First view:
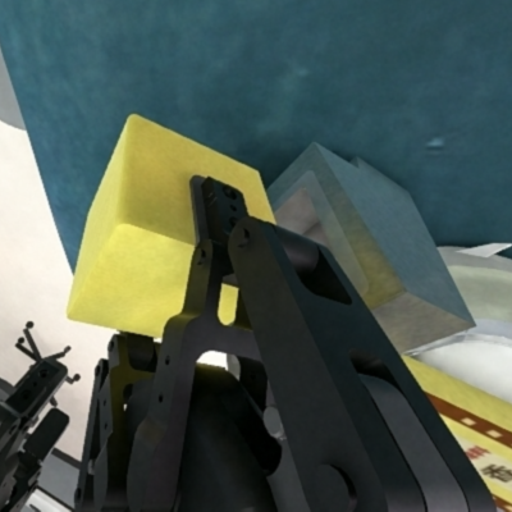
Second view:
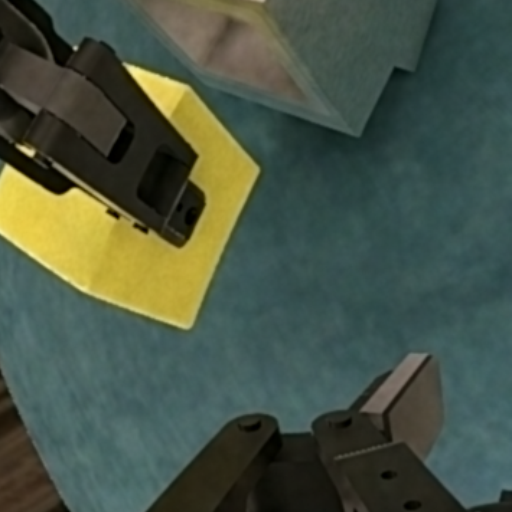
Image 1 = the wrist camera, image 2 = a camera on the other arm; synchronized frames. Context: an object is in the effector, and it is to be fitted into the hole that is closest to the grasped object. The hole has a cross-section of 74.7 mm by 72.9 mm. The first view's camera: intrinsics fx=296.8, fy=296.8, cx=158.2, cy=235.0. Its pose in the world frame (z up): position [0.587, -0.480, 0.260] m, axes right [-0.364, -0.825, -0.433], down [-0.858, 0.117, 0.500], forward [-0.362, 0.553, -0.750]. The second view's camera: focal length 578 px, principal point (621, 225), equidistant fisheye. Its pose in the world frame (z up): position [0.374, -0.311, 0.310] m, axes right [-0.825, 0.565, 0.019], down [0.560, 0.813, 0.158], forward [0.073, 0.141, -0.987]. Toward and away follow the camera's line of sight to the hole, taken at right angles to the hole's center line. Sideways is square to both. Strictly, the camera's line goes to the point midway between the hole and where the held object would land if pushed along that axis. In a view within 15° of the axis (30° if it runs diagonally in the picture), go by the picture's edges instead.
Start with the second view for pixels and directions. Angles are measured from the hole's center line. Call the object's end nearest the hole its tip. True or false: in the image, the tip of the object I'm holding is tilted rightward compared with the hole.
True
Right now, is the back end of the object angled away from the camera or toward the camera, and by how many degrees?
Toward the camera, 3.6 degrees
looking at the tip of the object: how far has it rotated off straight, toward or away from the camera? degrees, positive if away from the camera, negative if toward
+3.6°
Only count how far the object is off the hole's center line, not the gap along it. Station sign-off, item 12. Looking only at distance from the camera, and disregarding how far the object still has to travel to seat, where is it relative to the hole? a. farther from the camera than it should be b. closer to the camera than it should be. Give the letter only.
b
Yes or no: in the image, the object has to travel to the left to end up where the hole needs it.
No
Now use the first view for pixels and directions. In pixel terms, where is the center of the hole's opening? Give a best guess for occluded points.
(272, 265)
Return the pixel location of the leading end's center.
(228, 258)
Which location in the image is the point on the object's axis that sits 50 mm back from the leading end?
(144, 228)
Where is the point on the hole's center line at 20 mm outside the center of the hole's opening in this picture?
(244, 253)
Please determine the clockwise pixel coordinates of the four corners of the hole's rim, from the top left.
(228, 255), (303, 184), (349, 283), (239, 347)
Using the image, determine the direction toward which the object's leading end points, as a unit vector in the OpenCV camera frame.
[0.89, 0.31, 0.34]
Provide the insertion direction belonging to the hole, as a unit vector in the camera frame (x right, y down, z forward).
[0.89, 0.38, 0.27]
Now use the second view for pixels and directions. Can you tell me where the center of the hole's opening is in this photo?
(220, 48)
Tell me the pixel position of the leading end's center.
(168, 107)
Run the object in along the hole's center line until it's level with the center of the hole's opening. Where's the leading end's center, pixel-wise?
(208, 35)
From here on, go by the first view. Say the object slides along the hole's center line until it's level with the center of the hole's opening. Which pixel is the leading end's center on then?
(276, 279)
